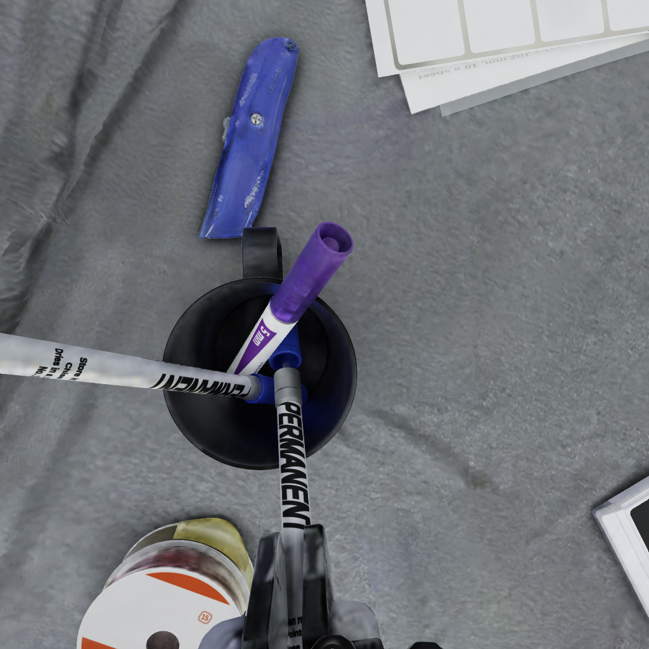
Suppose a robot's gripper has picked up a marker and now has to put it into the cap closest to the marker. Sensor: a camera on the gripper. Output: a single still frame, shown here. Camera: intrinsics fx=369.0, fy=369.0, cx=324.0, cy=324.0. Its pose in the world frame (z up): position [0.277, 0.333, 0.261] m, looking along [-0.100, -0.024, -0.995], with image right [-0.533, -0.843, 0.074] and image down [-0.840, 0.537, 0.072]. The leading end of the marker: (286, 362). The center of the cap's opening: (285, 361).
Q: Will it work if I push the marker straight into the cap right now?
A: Yes. It's lined up and straight, so guide it straight in.
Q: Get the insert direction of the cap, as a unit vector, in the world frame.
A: [0.59, -0.28, -0.75]
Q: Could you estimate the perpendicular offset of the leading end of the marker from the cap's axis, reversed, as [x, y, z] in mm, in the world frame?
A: [0.2, 0.2, 0.1]
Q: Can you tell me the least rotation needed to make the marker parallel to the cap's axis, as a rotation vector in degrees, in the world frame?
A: [1, 1, 0]
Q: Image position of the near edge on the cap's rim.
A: (284, 352)
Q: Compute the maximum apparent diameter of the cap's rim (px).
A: 28
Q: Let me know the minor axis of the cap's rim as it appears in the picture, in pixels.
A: 18
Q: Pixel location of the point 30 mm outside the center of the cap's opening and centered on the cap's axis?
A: (289, 412)
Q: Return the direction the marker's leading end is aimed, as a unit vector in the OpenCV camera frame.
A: [-0.12, -0.72, 0.69]
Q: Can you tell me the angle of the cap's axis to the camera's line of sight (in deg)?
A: 51
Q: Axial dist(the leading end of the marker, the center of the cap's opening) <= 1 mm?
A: Yes
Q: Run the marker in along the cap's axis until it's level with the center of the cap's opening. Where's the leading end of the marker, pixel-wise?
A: (286, 361)
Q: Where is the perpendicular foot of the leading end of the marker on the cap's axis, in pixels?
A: (285, 362)
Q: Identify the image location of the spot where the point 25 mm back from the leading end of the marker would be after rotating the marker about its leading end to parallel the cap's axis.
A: (289, 404)
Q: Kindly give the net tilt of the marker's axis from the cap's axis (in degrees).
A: 1
